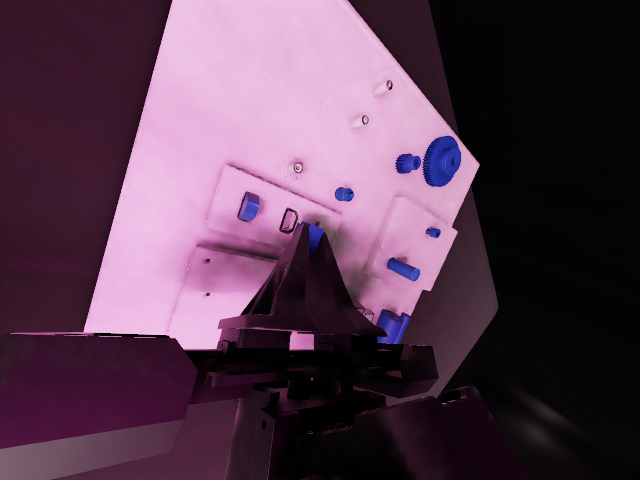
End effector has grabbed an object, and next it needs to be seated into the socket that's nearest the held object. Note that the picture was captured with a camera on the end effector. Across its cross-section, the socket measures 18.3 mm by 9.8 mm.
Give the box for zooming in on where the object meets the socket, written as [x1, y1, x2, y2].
[250, 190, 350, 290]
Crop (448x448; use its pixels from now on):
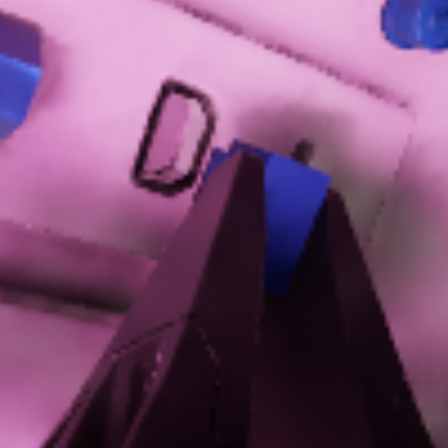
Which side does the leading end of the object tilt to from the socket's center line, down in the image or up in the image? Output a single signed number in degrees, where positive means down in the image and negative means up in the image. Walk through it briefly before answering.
Leading end at (215, 194)
20 mm back along its center line: (261, 217)
If it were straight, that would be at (258, 222)
The difference has a component of 5.4 px up in the image
At about 5.72 px/mm, that's 5.4 / 5.72 = 0.9 mm
Its back end leans asin(0.9 / 20) = 3° that way, so its leading end points down in the image
So: 3
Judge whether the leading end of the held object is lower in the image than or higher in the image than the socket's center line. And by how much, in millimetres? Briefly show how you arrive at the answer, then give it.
Leading end at (215, 194), socket at (176, 141)
Gap along the axis ≈ 19.4 mm
Pushed straight in, it lands at (181, 172)
Its miss has a component of 30.8 px down in the image
Scale that way ≈ 4.77 px/mm
Offset = 30.8 / 4.77 = 6.5 mm
So: lower, 6.5 mm
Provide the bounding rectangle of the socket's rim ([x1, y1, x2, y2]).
[141, 94, 206, 185]
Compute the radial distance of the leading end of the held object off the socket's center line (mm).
6.5 mm
